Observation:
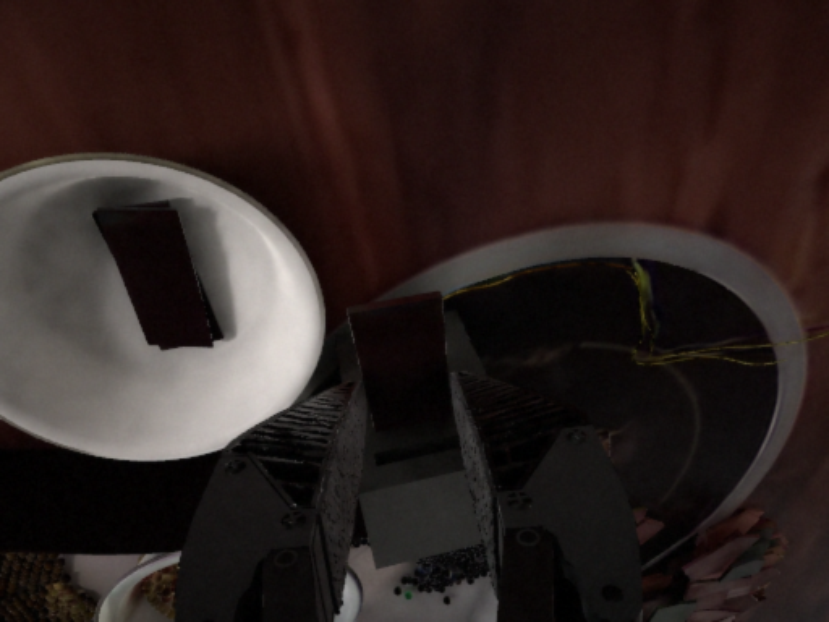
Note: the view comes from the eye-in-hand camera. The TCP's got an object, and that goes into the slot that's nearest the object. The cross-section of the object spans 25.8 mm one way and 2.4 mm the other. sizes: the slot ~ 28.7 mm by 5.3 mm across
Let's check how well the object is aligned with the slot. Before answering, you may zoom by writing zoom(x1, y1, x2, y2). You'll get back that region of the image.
zoom(230, 180, 580, 530)
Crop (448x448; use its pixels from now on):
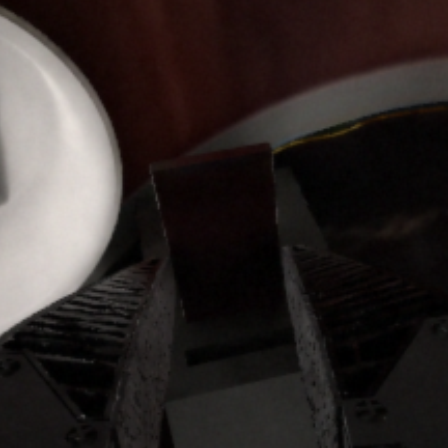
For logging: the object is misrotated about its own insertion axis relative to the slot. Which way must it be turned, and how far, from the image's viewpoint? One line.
counterclockwise 3 degrees
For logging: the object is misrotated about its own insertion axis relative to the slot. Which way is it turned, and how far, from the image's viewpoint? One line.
clockwise 3 degrees
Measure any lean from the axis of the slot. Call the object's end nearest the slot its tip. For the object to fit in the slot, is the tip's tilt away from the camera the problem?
Yes
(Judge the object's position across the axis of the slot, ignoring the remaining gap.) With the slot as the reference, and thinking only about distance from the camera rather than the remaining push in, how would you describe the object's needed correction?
Closer to the camera
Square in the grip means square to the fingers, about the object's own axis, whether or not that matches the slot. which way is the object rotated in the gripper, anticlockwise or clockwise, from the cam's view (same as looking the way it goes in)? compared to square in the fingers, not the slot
anticlockwise
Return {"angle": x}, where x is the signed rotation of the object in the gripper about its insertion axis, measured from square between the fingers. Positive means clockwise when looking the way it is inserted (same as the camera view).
{"angle": -7}
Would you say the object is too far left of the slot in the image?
Yes
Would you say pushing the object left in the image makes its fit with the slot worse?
Yes
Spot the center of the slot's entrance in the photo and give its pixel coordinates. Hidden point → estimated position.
(242, 346)
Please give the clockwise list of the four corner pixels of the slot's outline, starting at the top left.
(184, 350), (295, 325), (301, 341), (187, 367)
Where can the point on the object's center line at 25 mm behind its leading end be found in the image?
(225, 249)
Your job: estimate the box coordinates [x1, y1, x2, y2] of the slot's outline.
[184, 325, 301, 367]
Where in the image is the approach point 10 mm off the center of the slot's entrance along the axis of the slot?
(238, 318)
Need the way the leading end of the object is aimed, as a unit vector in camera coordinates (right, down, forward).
[0.08, 0.71, 0.70]
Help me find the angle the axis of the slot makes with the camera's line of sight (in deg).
41
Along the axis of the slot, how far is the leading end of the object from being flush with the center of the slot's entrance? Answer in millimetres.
2.7 mm
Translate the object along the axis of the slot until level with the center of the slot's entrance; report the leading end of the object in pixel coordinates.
(235, 318)
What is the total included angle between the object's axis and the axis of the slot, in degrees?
9
